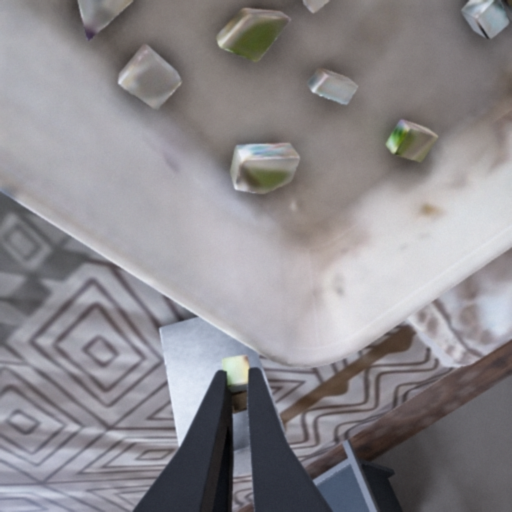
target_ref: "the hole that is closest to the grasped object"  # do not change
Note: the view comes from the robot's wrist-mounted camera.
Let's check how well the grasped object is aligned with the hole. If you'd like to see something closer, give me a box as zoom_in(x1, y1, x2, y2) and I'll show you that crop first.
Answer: zoom_in(170, 300, 320, 450)
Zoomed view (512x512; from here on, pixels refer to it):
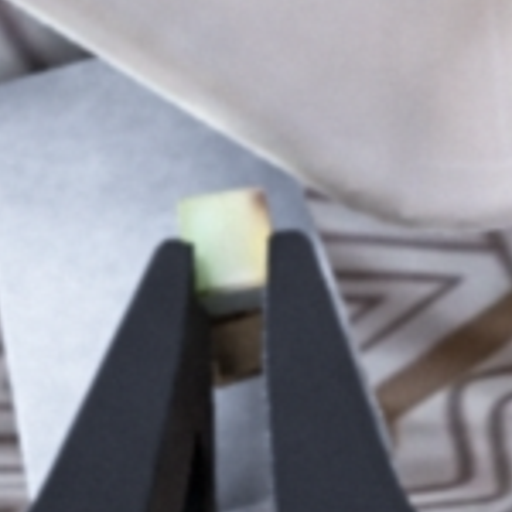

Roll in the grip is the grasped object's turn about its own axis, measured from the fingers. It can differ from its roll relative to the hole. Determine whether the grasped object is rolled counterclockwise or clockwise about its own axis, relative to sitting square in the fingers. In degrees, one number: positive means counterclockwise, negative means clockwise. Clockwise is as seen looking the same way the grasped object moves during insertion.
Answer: 7

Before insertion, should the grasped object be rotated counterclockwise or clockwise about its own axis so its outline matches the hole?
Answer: counterclockwise

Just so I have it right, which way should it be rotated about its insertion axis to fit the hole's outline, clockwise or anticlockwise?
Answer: Anticlockwise

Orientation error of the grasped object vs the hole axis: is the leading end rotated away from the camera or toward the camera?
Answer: away

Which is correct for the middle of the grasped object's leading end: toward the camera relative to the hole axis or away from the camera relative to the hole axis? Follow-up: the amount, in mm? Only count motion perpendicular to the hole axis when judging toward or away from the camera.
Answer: toward, 2.8 mm
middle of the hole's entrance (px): [253, 318]
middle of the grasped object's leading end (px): [241, 264]
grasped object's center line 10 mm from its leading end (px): [228, 245]
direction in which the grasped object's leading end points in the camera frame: [0.07, 0.39, 0.92]
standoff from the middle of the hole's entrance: 13.8 mm
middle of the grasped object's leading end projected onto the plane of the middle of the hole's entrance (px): [257, 344]
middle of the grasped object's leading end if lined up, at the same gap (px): [237, 237]
